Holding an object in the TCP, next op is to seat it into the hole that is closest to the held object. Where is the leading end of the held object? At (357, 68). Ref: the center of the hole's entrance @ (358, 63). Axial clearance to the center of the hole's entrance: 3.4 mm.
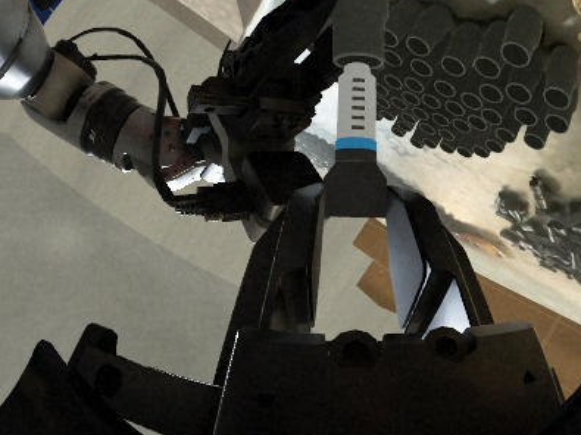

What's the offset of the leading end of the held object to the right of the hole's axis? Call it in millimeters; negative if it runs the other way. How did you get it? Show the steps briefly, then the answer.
Leading end at (357, 68), hole at (358, 63)
Gap along the axis ≈ 3.4 mm
Pushed straight in, it lands at (357, 60)
Its miss has a component of 1.5 px left
Scale that way ≈ 2.5 px/mm
Offset = 1.5 / 2.5 = 0.6 mm
Final answer: -0.6

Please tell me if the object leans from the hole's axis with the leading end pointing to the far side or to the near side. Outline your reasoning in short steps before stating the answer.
If it were straight, the object would be seen about 72° from end-on
It's seen about 63° from end-on
Its tail end leans 72 - 63 = 9° to the near side, so its leading end points to the far side
Final answer: Far side

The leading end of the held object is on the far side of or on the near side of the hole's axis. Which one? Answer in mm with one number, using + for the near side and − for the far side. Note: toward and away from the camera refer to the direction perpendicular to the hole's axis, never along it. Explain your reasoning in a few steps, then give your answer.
Leading end at (357, 68), hole at (358, 63)
Gap along the axis ≈ 3.4 mm
Pushed straight in, it lands at (357, 60)
Its miss has a component of 2.8 px to the near side
Scale that way ≈ 0.81 px/mm
Offset = 2.8 / 0.81 = 3.5 mm
Final answer: 3.5
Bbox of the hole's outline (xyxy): [336, 55, 381, 69]
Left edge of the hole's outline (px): (335, 62)
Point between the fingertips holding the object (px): (354, 189)
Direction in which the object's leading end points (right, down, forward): [0.03, -1.00, -0.01]
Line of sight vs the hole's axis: 71°
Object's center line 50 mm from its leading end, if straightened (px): (354, 193)
